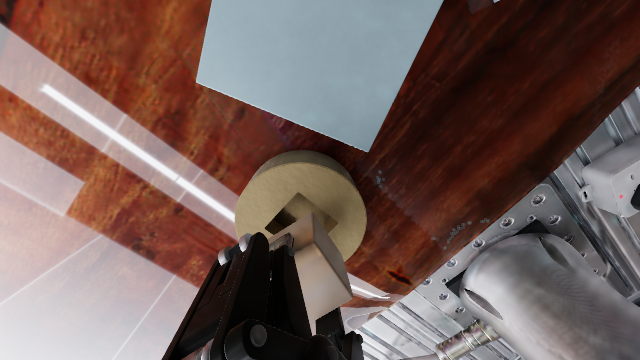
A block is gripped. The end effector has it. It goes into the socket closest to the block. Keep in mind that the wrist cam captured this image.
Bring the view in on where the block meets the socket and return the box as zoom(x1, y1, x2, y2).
zoom(210, 140, 430, 360)
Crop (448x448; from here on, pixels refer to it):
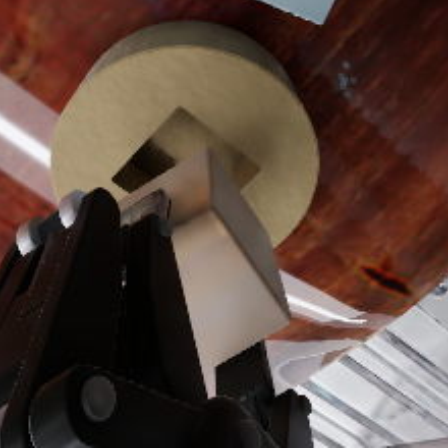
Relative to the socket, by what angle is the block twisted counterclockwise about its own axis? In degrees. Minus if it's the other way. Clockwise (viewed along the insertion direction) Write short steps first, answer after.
Across its leading end, its midline runs from (142, 249) to (240, 190)
Matched to the socket, that would run from (153, 260) to (229, 179)
So it's rolled about 17° clockwise
Final answer: -17
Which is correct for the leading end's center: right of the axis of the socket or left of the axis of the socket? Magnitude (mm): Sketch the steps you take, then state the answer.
Leading end at (190, 220), socket at (186, 174)
Gap along the axis ≈ 26.4 mm
Pushed straight in, it lands at (191, 188)
Its miss has a component of 6.1 px right
Scale that way ≈ 1.87 px/mm
Offset = 6.1 / 1.87 = 3.3 mm
Final answer: 3.3 mm right
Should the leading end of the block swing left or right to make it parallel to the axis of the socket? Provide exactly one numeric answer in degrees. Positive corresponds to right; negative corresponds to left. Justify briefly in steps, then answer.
Leading end at (190, 220)
50 mm back along its center line: (188, 289)
If it were straight, that would be at (187, 305)
The difference has a component of 0.2 px right
At about 2.65 px/mm, that's 0.2 / 2.65 = 0.1 mm
Its tail end leans asin(0.1 / 50) = 0° that way
Final answer: 0
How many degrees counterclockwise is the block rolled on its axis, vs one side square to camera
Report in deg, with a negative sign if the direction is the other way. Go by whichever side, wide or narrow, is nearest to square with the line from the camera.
+34
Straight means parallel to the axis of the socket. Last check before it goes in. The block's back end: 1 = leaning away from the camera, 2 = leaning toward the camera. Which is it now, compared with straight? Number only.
2
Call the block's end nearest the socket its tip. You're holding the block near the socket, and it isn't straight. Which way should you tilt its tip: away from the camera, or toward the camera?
toward
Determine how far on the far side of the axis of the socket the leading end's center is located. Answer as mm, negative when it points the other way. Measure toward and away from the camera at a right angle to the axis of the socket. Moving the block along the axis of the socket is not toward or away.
+8.8
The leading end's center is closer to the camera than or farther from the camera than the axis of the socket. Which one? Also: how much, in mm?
8.8 mm farther
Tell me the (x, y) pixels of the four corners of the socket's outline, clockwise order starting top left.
(179, 104), (262, 169), (192, 236), (109, 180)
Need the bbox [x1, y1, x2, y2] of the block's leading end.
[108, 144, 270, 291]
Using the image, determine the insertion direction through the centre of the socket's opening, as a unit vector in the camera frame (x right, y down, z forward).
[-0.04, -0.36, 0.93]
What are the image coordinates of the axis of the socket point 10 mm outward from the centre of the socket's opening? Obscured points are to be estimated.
(185, 185)
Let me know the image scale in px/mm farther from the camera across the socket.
1.6
